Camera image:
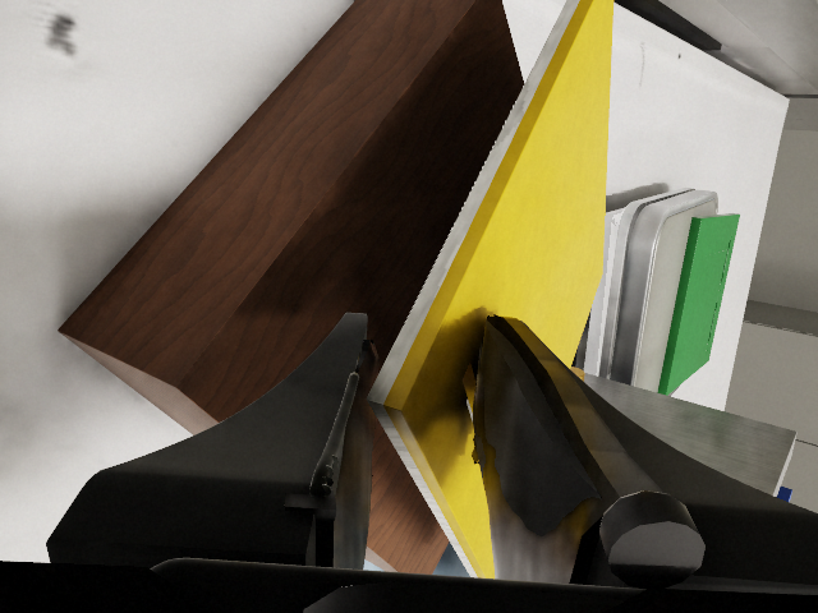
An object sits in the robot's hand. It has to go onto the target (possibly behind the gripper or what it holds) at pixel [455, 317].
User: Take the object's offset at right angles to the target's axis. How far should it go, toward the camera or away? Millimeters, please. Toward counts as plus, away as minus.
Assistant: -6 mm

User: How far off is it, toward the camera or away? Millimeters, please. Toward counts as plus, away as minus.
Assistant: +6 mm

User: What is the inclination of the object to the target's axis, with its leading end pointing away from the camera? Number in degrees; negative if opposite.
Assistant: -11

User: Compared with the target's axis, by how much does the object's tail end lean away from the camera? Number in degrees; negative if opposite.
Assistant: 11

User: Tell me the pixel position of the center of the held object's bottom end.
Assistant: [525, 306]

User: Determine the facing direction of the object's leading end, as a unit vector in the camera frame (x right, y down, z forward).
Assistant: [-0.89, -0.22, 0.40]

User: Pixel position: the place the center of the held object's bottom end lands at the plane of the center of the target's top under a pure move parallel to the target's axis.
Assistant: [451, 289]

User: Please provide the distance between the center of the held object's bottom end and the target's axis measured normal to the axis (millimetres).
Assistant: 10
